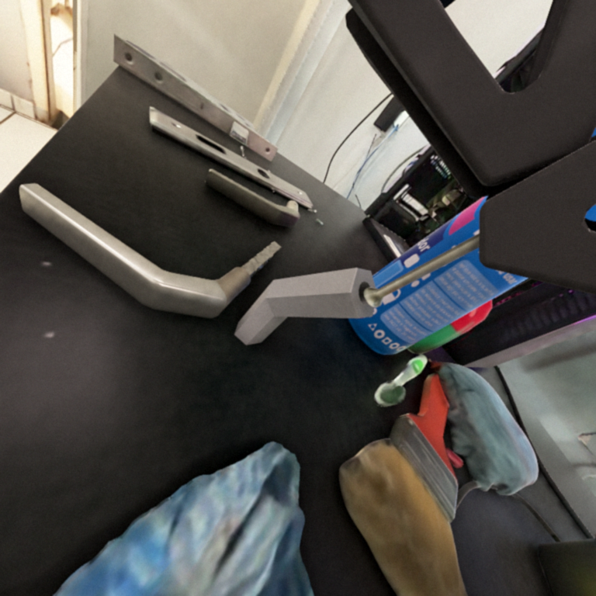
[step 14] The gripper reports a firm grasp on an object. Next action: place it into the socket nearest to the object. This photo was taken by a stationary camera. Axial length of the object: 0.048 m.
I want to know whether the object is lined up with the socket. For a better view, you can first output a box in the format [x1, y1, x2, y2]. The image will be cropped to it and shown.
[350, 220, 500, 370]
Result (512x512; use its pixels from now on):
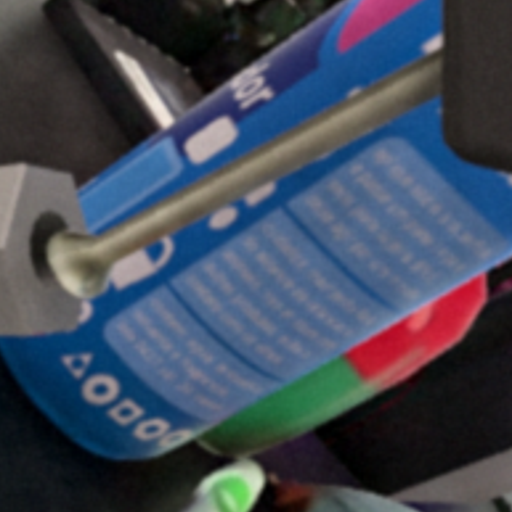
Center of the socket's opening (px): (52, 250)
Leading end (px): (71, 267)
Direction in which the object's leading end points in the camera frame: [-0.62, 0.44, 0.65]
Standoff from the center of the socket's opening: 2 mm
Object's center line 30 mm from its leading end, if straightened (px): (471, 251)
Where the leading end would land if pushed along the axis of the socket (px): (48, 268)
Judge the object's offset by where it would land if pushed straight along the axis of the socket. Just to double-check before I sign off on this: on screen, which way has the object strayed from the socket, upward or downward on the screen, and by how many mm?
Downward, 2 mm
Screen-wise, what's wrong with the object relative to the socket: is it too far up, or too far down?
It's too far down on the screen.
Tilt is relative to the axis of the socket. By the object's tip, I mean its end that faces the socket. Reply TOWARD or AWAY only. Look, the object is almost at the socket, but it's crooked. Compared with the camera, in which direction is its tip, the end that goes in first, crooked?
AWAY
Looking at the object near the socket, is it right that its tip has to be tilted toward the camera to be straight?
Yes
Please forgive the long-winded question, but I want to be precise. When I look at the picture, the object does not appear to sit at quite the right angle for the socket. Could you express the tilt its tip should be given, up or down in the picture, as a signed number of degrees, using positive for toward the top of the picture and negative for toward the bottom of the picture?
+24°
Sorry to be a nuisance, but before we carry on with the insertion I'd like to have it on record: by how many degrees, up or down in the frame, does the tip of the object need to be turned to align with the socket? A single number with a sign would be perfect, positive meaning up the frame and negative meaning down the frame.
+24°
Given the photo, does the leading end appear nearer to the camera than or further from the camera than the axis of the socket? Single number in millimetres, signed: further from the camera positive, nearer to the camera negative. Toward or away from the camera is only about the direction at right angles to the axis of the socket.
-1
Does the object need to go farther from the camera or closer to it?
Farther from the camera, by 1 mm.
